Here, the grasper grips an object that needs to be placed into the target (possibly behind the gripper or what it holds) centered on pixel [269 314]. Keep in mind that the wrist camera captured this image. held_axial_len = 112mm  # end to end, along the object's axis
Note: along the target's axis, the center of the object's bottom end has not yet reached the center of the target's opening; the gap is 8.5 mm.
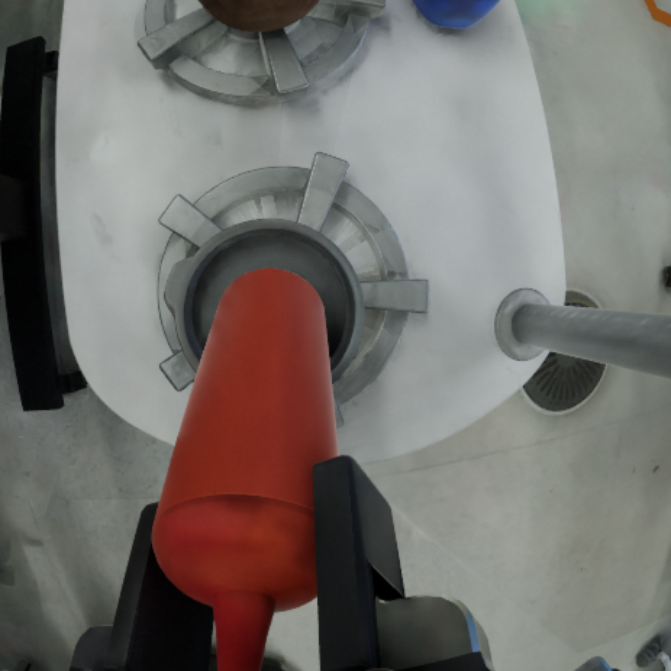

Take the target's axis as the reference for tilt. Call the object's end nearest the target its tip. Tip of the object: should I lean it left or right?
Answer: Left.

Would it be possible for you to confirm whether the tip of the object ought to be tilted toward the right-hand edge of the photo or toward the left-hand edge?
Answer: It ought to be tilted toward the left-hand edge.

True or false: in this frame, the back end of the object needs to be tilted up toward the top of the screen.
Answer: True

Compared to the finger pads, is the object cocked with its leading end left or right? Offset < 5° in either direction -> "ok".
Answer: ok

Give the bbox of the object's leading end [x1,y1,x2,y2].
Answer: [219, 266, 323, 357]

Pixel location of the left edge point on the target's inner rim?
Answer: (184, 314)

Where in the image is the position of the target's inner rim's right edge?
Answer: (354, 314)

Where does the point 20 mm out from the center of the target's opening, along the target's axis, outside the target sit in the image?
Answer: (269, 319)

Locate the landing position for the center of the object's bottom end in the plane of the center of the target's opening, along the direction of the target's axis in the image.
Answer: (271, 313)
